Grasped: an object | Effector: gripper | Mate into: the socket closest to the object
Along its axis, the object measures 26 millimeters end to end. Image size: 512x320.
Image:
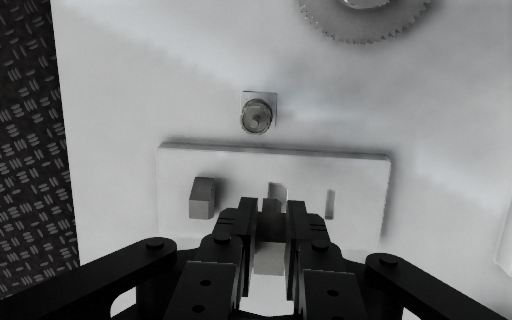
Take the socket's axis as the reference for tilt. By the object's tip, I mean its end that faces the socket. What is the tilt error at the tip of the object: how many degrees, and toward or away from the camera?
21° toward the camera
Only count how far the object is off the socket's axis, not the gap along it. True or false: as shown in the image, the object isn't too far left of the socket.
False
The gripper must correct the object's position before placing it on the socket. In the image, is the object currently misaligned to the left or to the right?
To the left
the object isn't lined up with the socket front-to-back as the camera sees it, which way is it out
forward, toward the camera
